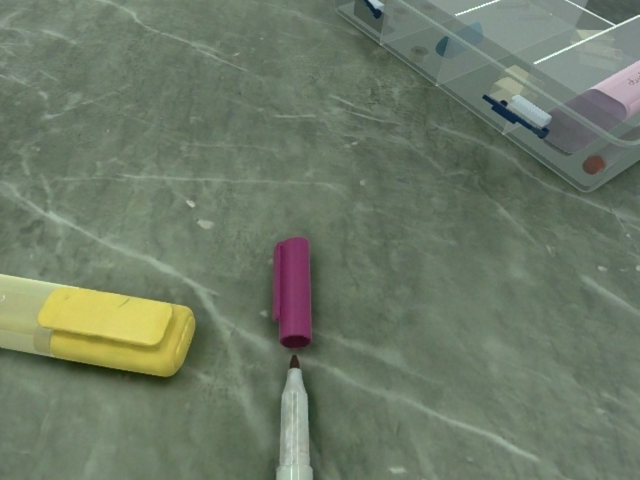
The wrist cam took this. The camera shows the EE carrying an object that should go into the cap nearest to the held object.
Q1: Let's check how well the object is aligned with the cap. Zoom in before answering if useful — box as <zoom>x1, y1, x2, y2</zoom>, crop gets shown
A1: <zoom>220, 260, 370, 410</zoom>
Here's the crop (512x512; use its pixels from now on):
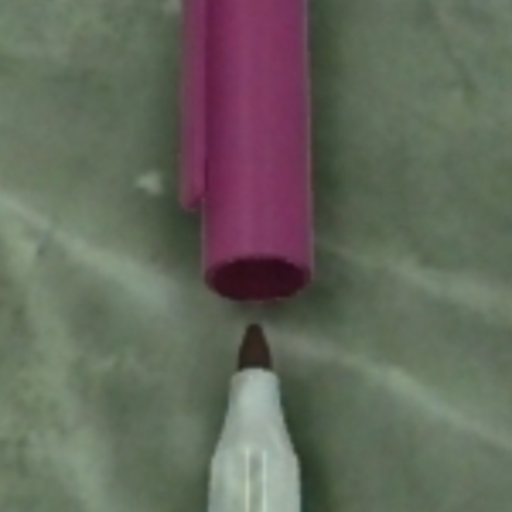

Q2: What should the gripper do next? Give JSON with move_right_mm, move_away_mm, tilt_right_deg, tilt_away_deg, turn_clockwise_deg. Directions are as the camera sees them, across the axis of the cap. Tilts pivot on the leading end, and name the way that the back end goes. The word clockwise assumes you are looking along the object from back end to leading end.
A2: {"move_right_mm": 0.4, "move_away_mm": 1.6, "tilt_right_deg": 1, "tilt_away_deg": 3, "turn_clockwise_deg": 0}
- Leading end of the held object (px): (254, 324)
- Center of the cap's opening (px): (258, 279)
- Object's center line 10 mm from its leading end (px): (254, 423)
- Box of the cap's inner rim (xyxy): [210, 258, 304, 299]
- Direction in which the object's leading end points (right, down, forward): [-0.03, -0.76, 0.65]
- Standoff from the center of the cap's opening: 5 mm
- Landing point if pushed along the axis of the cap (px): (253, 272)
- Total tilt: 3.4 deg
